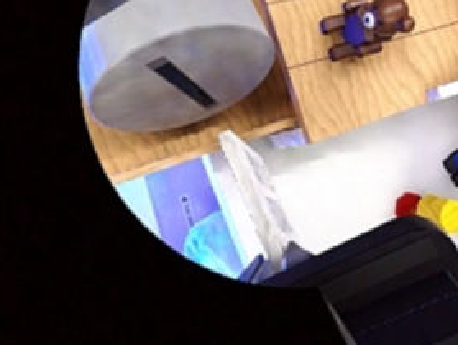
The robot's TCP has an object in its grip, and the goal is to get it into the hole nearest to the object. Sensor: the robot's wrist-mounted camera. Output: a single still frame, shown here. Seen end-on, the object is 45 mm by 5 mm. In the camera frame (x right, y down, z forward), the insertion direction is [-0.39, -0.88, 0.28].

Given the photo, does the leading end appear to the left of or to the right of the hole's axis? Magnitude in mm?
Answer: 10.5 mm right
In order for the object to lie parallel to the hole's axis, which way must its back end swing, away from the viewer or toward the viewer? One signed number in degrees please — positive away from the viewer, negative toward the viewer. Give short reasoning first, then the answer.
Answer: If it were straight, the object would be seen about 75° from end-on
It's seen about 69° from end-on
Its back end leans 75 - 69 = 6° toward the viewer, so its leading end points away from the viewer
Final answer: 6
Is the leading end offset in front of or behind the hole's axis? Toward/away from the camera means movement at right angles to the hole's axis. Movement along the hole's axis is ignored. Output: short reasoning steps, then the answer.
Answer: Leading end at (241, 147), hole at (189, 88)
Gap along the axis ≈ 25.5 mm
Pushed straight in, it lands at (220, 95)
Its miss has a component of 18.3 px away from the viewer
Scale that way ≈ 1.04 px/mm
Offset = 18.3 / 1.04 = 17.6 mm
Final answer: behind
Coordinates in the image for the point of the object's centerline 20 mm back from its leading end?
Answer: (260, 190)
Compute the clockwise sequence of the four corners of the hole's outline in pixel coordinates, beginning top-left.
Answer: (153, 69), (168, 61), (215, 101), (204, 107)
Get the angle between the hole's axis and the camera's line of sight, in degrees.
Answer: 63
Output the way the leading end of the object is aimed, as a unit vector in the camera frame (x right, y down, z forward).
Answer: [-0.40, -0.83, 0.38]
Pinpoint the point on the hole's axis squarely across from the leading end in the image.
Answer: (212, 146)
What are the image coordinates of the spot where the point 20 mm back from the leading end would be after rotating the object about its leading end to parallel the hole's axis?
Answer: (260, 191)
